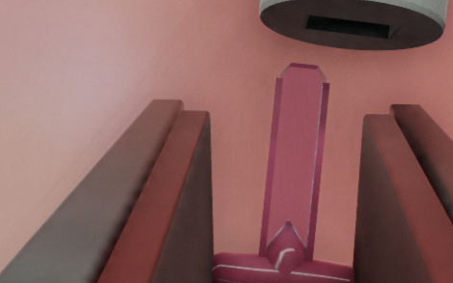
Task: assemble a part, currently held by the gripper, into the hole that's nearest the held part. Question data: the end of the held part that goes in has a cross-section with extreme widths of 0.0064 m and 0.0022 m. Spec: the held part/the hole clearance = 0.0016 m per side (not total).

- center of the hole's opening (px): (350, 27)
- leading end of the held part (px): (304, 66)
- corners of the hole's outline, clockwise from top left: (309, 15), (398, 26), (388, 38), (305, 28)
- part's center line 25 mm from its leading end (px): (283, 272)
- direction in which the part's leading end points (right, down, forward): [0.10, -0.99, 0.04]
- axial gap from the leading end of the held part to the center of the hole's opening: 3 mm
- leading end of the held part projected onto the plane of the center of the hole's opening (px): (307, 40)
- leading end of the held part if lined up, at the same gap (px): (347, 56)
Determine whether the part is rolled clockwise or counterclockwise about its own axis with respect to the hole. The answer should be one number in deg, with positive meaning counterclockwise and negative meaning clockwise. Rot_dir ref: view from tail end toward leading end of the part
2
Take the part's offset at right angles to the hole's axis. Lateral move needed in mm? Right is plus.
5 mm
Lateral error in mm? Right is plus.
-5 mm
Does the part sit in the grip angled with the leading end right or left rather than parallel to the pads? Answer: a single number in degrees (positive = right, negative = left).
5
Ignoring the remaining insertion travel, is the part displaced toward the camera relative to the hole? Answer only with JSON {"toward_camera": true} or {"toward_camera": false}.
{"toward_camera": false}
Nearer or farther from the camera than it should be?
farther
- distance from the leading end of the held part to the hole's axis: 9 mm
